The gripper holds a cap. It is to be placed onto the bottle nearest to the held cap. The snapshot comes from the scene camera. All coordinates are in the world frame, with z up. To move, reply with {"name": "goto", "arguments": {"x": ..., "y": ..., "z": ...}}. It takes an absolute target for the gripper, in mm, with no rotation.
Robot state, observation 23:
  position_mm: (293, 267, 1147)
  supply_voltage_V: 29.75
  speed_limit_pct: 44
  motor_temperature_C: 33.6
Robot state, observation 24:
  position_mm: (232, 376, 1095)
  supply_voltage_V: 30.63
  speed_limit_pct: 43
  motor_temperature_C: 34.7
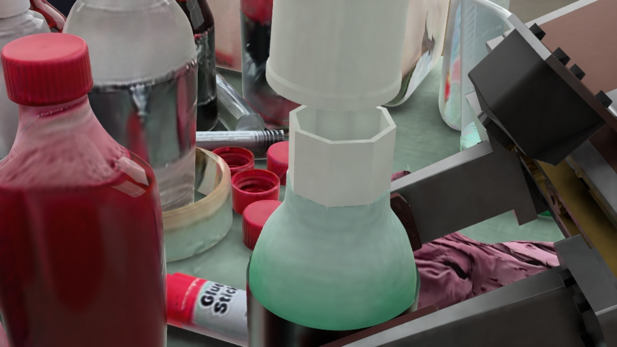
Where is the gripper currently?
(232, 376, 1095)
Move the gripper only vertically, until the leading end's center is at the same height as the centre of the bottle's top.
{"name": "goto", "arguments": {"x": 232, "y": 376, "z": 1086}}
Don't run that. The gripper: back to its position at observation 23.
{"name": "goto", "arguments": {"x": 293, "y": 267, "z": 1147}}
